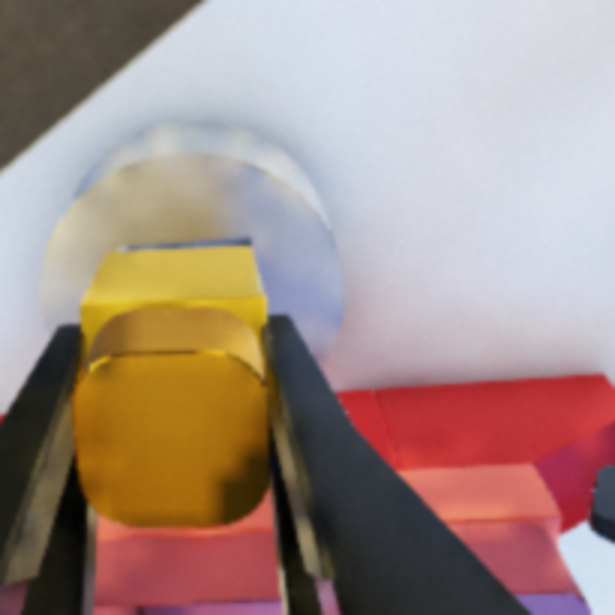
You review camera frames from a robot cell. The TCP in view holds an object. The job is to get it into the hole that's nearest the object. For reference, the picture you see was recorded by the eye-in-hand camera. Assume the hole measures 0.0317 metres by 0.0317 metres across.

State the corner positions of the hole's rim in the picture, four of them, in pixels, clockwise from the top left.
[116, 247], [253, 237], [259, 357], [132, 364]
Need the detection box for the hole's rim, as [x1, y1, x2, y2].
[116, 237, 259, 364]
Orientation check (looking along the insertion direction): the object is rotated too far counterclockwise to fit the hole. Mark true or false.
False
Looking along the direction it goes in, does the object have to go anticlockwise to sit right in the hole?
Yes
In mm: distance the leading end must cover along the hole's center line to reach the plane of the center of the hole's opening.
18 mm
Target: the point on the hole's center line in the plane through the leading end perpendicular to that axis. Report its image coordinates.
[186, 341]
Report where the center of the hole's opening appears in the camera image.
[189, 303]
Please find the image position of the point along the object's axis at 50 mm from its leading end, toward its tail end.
[173, 419]
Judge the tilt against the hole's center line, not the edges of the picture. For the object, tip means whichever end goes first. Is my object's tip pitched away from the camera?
Yes.
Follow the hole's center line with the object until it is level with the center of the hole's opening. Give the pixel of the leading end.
[184, 282]
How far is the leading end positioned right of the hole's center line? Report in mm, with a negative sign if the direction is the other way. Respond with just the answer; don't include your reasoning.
-2
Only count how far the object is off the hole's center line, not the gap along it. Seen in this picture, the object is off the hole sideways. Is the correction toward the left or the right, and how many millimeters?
Toward the right, 2 mm
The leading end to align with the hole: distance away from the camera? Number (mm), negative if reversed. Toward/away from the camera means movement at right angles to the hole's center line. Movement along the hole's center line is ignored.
5
